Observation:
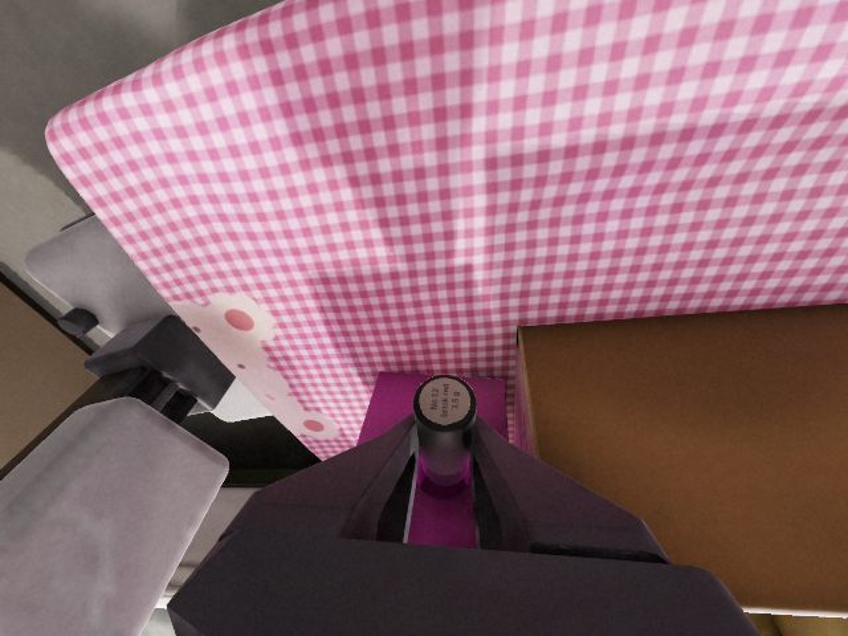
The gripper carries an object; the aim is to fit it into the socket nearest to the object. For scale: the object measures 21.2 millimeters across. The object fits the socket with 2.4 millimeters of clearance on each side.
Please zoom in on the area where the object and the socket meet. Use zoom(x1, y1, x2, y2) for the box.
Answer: zoom(320, 330, 520, 530)
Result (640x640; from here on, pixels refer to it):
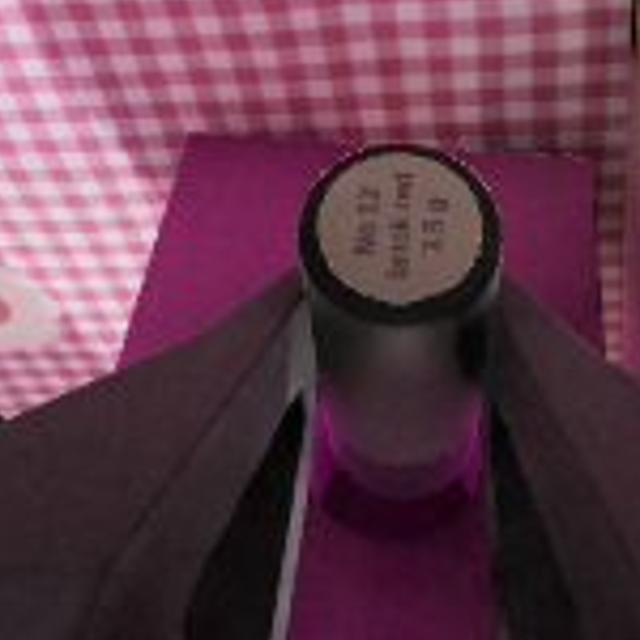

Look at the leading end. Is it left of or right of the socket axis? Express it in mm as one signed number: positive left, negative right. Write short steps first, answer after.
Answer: Leading end at (401, 416), socket at (391, 445)
Gap along the axis ≈ 9.1 mm
Pushed straight in, it lands at (402, 446)
Its miss has a component of 11.0 px right
Scale that way ≈ 6.89 px/mm
Offset = 11.0 / 6.89 = 1.6 mm
Answer: -1.6

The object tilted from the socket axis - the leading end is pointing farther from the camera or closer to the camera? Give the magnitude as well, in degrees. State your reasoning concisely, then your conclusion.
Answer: If it were straight, the object would be seen about 26° from end-on
It's seen about 20° from end-on
Its back end leans 26 - 20 = 6° closer to the camera, so its leading end points farther from the camera
Answer: 6° farther

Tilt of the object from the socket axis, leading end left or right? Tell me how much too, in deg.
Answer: 1° left

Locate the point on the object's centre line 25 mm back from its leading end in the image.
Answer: (400, 341)

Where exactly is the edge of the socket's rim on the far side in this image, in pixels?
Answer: (387, 361)

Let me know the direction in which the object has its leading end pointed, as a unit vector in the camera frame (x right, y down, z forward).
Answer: [0.05, 0.69, 0.72]
